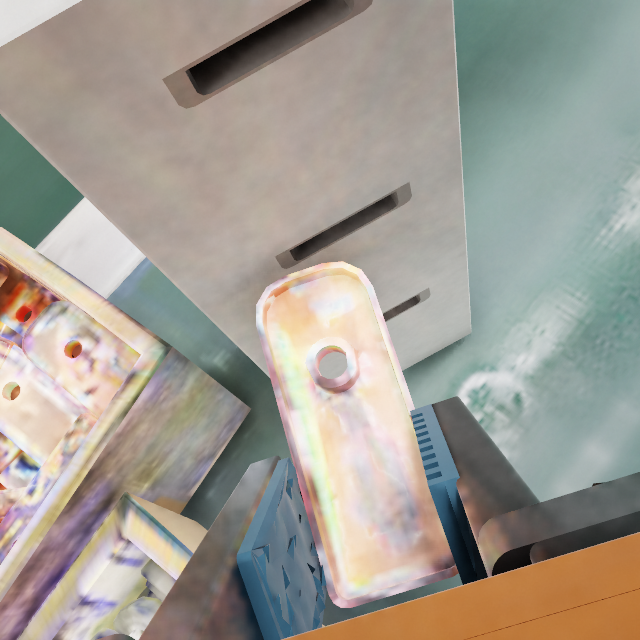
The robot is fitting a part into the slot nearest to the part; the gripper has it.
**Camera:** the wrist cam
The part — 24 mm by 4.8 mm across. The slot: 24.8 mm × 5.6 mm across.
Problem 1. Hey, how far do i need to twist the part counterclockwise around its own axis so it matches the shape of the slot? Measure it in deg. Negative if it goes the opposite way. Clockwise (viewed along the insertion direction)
2

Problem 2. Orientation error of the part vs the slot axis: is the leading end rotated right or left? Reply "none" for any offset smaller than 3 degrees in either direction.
right

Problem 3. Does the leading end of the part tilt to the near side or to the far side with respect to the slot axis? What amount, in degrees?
3 degrees to the near side

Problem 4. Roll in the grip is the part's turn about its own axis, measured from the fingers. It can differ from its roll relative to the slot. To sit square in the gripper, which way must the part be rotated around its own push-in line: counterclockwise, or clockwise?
It must be rotated counterclockwise, by 3 degrees.

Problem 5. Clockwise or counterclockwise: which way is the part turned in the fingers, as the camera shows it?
clockwise
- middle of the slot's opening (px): (345, 227)
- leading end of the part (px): (305, 274)
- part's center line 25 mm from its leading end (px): (340, 389)
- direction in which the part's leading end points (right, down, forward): [-0.27, -0.89, 0.35]
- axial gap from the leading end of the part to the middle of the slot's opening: 5.6 mm
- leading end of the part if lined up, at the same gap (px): (357, 247)
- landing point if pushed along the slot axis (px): (293, 253)
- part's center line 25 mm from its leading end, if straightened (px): (361, 377)
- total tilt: 11 degrees
